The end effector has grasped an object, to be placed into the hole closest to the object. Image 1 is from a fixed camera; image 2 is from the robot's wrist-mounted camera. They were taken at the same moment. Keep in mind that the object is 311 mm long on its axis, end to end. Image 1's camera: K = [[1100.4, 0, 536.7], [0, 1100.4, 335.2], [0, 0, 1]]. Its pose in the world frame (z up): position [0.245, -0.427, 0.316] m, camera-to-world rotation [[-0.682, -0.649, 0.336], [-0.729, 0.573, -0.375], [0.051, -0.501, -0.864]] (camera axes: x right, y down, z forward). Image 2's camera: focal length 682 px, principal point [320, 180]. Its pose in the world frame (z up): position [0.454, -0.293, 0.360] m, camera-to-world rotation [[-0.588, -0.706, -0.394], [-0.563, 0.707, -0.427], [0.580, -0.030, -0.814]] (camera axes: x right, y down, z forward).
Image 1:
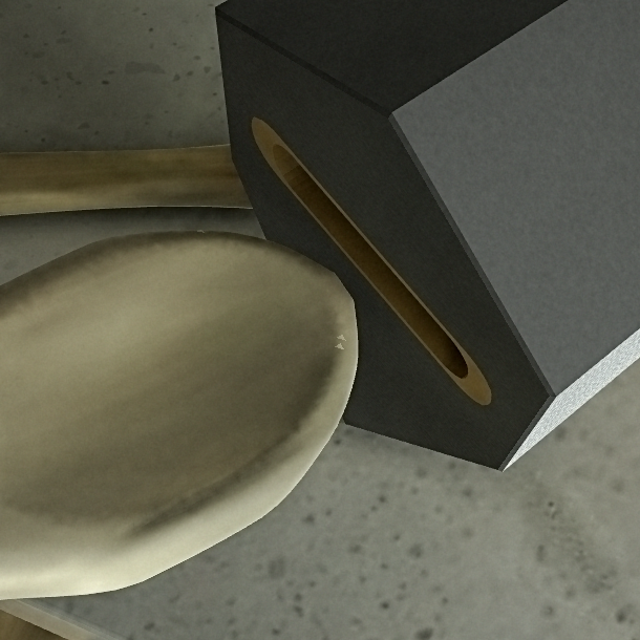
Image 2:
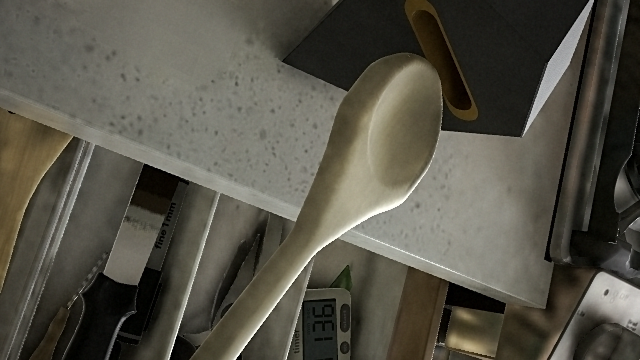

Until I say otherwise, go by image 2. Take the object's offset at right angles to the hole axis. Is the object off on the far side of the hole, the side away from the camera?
Yes
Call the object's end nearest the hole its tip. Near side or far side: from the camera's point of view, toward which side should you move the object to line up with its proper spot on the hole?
Near side
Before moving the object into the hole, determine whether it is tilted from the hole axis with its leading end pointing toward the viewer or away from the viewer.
away
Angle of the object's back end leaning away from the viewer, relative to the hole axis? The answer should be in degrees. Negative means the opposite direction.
-9
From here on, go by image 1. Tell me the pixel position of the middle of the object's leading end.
[344, 290]
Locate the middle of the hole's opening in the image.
[368, 260]
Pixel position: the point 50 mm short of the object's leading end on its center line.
[77, 427]
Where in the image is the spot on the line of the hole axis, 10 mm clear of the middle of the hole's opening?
[323, 291]
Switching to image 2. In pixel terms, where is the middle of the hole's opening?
[442, 62]
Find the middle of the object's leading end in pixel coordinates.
[433, 74]
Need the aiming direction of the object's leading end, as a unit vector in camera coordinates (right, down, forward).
[0.52, -0.65, 0.56]
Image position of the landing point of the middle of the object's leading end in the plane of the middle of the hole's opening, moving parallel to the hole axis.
[440, 65]
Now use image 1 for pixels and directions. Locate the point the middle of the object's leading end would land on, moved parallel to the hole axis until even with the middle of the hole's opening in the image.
[372, 270]
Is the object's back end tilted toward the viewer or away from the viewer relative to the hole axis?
toward
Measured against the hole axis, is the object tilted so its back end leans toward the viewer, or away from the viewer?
toward
